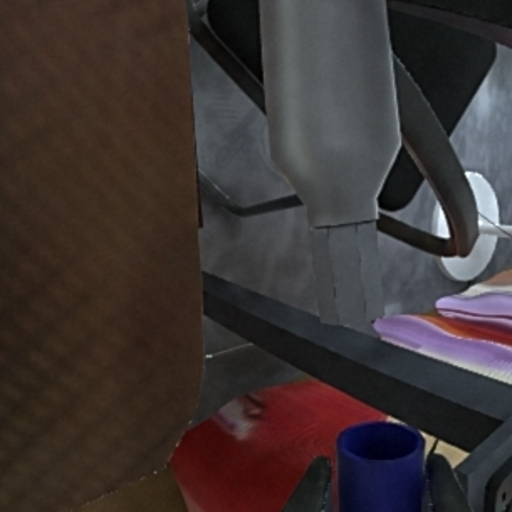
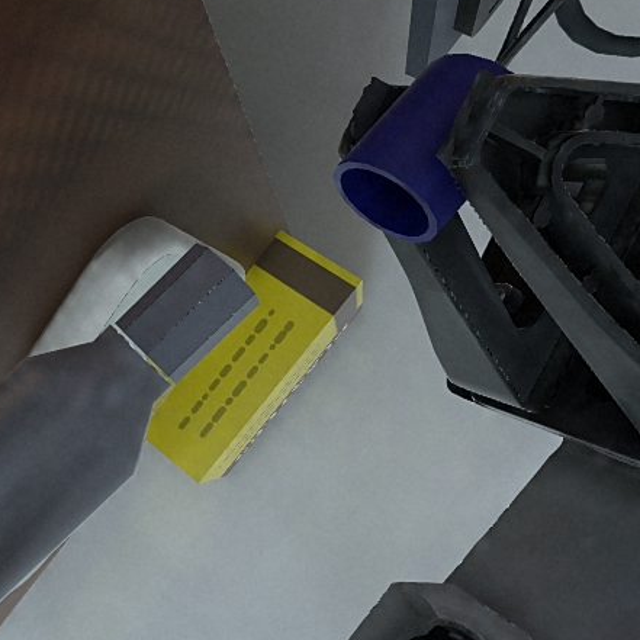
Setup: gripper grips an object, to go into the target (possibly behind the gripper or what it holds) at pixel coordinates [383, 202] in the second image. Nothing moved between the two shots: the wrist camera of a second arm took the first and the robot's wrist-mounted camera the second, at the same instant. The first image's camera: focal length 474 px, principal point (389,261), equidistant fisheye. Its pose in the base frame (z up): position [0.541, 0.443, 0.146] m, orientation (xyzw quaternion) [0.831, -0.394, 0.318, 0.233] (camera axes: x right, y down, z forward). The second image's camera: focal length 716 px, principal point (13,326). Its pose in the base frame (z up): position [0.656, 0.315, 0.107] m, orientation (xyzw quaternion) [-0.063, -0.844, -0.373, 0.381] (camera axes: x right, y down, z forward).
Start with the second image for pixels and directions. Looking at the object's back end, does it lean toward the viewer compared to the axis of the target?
No
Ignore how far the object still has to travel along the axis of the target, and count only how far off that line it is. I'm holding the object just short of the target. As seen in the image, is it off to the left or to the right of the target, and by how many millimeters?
To the left, 10 mm
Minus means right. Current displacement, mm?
10 mm
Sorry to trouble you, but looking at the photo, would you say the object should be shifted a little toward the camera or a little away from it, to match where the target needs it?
toward
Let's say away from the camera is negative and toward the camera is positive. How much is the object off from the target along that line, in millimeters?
-1 mm
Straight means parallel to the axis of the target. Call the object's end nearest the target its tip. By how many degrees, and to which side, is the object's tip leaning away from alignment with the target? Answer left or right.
3 degrees, right
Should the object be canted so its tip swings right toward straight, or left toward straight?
Left
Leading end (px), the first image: (352,316)
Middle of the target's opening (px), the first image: (381,440)
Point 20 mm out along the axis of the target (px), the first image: (382,345)
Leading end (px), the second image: (227,273)
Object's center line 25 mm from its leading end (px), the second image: (115,382)
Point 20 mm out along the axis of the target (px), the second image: (295,297)
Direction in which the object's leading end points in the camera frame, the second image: [0.70, -0.71, -0.11]
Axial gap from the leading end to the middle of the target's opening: 24 mm
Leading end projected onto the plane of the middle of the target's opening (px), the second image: (327,164)
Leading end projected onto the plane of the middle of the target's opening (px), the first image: (352,422)
